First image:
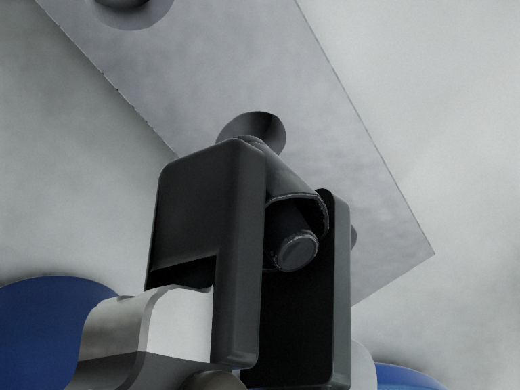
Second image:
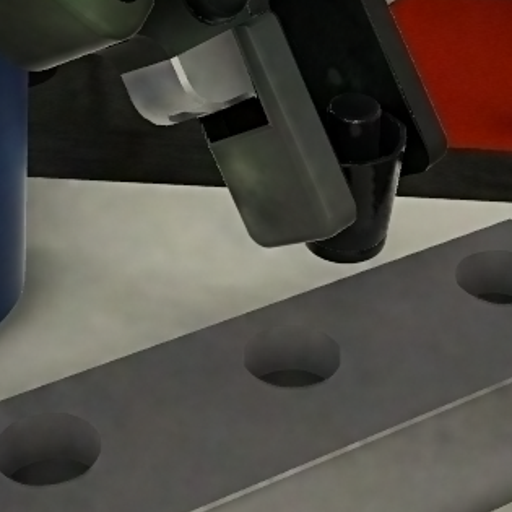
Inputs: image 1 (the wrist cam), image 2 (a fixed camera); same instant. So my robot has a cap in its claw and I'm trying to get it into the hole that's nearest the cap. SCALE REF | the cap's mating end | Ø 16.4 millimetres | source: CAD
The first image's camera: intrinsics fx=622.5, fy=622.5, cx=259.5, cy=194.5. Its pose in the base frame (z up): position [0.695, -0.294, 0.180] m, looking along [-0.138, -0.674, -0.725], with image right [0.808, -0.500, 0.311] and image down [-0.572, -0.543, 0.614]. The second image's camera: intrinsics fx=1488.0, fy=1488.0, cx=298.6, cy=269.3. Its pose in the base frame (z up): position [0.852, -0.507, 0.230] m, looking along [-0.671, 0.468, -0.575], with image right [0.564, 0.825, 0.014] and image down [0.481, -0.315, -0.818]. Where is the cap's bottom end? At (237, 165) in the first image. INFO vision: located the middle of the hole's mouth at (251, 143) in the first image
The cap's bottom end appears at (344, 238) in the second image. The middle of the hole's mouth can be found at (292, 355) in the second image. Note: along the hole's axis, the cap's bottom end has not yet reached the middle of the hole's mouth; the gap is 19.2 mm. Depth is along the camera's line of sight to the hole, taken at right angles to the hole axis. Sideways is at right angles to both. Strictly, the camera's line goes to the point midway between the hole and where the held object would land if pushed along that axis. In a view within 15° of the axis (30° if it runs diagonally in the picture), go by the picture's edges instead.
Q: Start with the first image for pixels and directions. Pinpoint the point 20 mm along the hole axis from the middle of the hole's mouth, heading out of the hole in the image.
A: (278, 194)
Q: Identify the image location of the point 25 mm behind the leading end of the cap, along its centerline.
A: (289, 242)
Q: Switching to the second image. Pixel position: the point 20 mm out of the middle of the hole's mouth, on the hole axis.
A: (293, 264)
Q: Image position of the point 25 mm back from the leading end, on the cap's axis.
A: (353, 121)
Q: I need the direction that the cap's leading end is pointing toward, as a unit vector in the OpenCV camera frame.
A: [-0.04, 0.76, 0.64]
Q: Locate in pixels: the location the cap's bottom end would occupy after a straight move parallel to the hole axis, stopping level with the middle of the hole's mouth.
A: (340, 324)
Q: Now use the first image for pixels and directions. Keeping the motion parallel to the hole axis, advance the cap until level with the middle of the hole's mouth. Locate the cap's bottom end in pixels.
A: (213, 116)
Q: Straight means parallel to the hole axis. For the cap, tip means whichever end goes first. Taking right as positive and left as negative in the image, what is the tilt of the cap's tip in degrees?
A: -5.2°
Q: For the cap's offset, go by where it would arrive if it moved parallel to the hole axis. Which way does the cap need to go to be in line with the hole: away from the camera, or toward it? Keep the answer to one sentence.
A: It needs to go away from the camera.
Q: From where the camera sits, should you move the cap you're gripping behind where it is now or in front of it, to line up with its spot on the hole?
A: Behind
